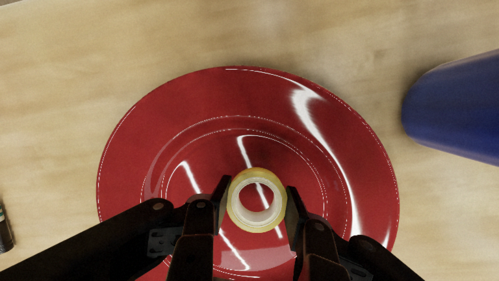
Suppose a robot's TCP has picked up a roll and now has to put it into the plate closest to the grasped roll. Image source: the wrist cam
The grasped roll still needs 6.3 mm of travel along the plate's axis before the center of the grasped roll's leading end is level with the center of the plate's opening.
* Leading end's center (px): (256, 194)
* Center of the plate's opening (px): (239, 221)
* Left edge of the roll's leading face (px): (228, 191)
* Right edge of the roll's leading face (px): (283, 198)
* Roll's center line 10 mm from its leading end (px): (256, 199)
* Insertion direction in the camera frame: [0.07, -0.21, 0.98]
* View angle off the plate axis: 41°
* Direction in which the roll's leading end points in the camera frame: [0.03, -0.02, 1.00]
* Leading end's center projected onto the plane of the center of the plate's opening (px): (256, 190)
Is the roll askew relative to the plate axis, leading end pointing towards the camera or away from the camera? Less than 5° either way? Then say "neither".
Away
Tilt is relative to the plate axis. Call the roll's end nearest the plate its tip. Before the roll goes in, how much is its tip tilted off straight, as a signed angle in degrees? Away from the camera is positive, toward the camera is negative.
+11°
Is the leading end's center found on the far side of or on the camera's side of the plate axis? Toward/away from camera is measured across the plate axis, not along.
Camera's side
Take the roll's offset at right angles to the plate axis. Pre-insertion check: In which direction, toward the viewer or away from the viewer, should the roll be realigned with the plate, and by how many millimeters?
Away from the viewer, 33.5 mm
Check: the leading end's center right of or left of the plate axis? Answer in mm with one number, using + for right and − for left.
11.6
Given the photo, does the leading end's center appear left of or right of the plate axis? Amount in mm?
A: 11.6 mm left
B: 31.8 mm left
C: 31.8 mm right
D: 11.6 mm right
D
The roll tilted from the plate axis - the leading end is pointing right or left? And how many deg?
0°
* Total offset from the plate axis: 35.4 mm
